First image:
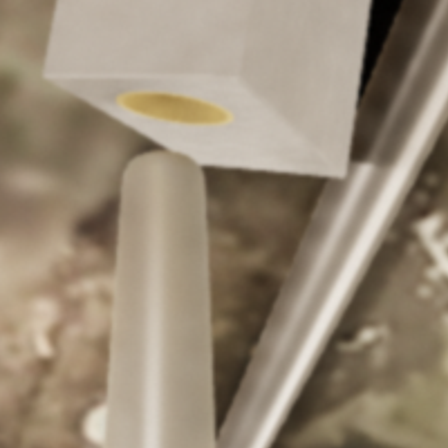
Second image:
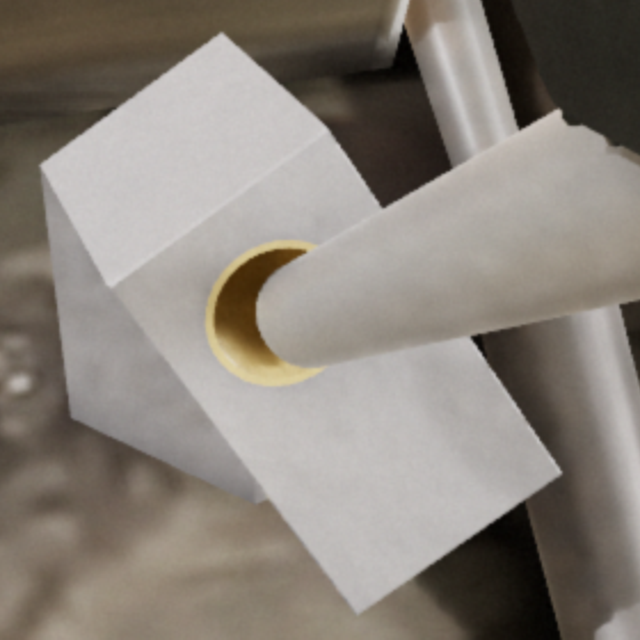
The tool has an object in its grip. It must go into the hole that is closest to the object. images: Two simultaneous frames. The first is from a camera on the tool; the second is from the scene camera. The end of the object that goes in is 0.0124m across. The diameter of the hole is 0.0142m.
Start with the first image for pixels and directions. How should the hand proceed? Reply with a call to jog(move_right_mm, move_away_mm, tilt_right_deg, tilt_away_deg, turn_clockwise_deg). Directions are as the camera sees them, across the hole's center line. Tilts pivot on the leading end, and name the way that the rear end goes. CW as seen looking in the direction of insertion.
jog(0.1, 3.5, -7, 27, 0)
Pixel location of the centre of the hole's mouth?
(174, 109)
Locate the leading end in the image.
(163, 171)
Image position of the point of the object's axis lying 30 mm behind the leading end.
(160, 379)
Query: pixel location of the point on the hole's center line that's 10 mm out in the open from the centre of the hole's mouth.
(162, 179)
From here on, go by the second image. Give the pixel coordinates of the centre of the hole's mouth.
(281, 313)
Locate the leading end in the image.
(304, 315)
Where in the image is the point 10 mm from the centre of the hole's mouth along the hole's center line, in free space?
(309, 350)
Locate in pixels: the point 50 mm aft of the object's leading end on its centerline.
(530, 229)
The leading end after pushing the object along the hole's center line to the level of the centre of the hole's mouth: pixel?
(277, 282)
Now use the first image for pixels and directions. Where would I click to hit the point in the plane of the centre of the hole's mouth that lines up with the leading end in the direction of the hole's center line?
(175, 102)
